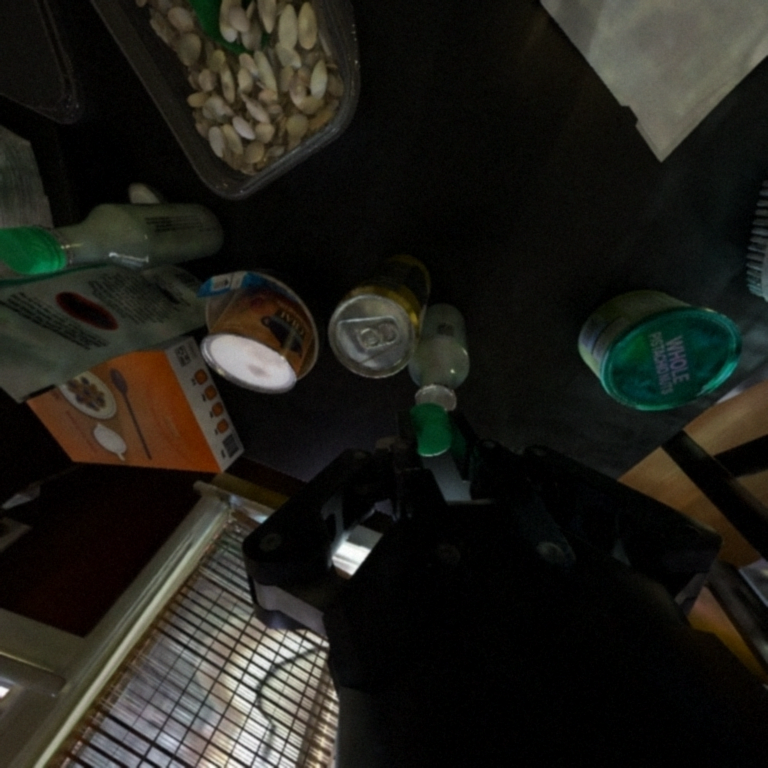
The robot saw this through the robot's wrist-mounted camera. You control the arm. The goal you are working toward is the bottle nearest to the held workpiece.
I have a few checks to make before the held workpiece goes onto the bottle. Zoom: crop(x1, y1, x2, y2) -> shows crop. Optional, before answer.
crop(390, 350, 490, 450)
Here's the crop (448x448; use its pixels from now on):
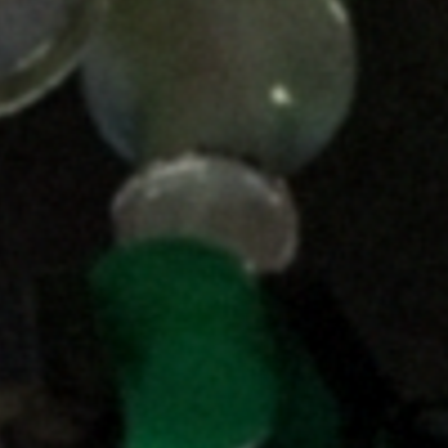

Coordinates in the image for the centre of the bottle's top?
[198, 297]

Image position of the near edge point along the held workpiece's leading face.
[170, 233]

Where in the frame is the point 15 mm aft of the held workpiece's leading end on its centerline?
[180, 387]

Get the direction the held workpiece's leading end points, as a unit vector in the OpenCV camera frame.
[-0.02, -0.55, 0.83]

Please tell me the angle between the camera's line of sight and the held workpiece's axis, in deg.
41°

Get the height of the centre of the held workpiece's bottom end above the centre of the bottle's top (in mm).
4.4 mm

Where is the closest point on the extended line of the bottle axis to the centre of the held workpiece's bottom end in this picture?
[197, 317]

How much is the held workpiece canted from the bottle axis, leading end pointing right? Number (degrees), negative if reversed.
-12

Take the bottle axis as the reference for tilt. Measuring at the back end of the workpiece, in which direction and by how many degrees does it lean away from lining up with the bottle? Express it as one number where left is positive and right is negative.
-12°
